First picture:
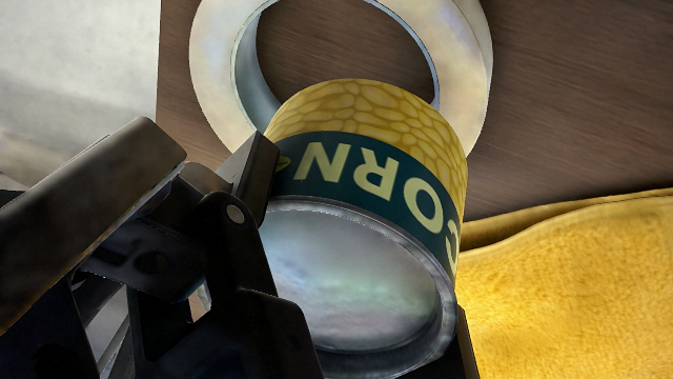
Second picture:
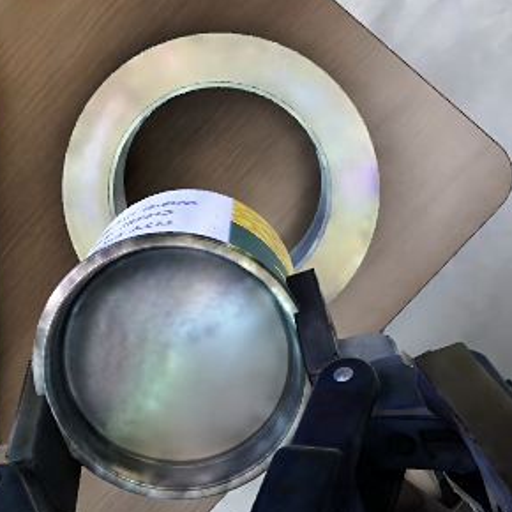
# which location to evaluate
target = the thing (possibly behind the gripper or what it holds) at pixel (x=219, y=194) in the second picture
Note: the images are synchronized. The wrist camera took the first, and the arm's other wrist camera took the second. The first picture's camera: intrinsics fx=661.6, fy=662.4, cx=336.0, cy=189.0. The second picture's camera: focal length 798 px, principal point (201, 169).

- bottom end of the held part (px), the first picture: (363, 168)
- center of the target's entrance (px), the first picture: (331, 90)
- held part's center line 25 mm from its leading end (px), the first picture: (346, 221)
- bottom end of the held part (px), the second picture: (190, 292)
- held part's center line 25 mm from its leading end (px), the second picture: (183, 322)
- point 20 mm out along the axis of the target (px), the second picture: (217, 206)
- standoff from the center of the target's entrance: 47 mm
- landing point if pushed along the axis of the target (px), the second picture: (199, 250)
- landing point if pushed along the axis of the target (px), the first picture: (389, 90)

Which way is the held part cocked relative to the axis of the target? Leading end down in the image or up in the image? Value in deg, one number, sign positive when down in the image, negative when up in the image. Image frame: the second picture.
-1

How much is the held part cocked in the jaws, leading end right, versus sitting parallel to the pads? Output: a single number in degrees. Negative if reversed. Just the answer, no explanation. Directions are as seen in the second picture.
0

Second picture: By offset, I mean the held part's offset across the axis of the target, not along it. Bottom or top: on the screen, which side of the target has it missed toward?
bottom

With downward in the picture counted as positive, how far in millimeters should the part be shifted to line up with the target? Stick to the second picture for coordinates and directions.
-21 mm

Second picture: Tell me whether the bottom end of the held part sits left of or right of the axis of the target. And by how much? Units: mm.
left, 7 mm

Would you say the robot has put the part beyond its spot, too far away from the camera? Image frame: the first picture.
No

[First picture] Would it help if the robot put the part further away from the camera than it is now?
Yes

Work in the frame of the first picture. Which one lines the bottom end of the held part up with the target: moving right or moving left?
left

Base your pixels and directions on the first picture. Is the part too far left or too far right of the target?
right
